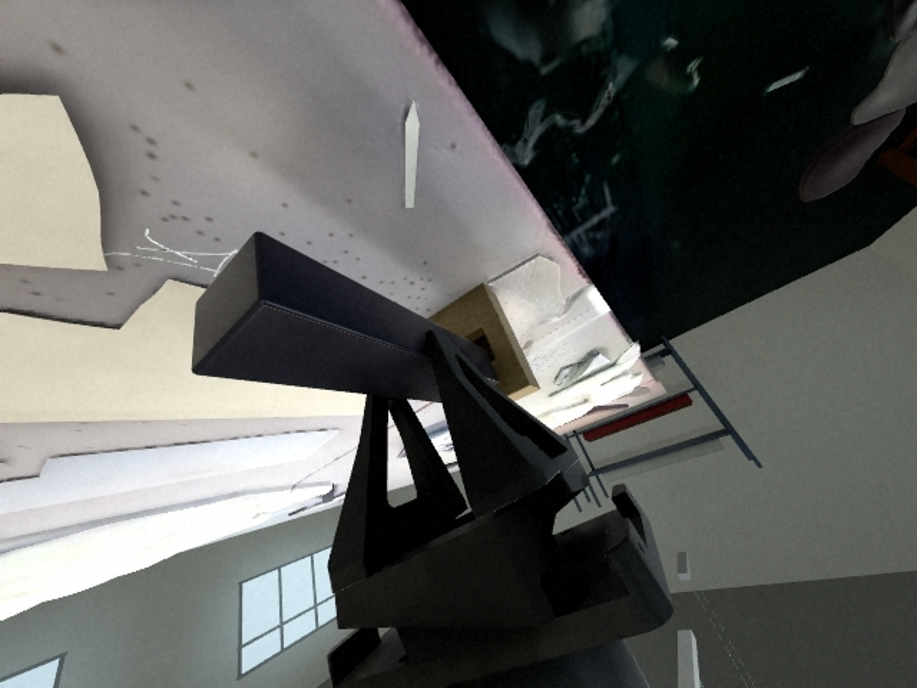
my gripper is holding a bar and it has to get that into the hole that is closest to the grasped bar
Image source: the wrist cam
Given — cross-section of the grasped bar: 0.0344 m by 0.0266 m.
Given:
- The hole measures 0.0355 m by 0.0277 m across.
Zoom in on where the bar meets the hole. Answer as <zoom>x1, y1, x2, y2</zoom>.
<zoom>340, 240, 630, 530</zoom>
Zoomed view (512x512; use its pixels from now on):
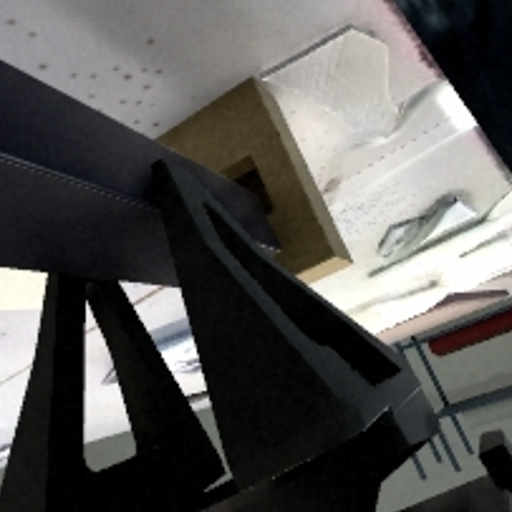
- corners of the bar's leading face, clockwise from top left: (188, 235), (255, 191), (284, 250), (212, 293)
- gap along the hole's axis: 6.2 mm

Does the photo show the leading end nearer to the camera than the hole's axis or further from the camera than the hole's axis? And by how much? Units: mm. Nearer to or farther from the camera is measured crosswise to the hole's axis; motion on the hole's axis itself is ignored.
13.2 mm nearer

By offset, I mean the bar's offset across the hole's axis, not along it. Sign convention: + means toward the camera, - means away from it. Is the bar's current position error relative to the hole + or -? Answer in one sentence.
The error is +.

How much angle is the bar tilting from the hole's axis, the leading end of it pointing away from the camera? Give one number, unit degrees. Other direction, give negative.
0
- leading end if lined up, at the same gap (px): (220, 198)
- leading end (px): (233, 242)

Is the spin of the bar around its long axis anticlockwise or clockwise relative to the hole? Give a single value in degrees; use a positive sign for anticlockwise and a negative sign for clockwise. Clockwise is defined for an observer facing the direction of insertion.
+4

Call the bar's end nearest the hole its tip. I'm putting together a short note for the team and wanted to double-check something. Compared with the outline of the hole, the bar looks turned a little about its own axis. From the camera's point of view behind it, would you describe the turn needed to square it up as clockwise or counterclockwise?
Clockwise
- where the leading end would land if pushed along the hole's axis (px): (240, 244)
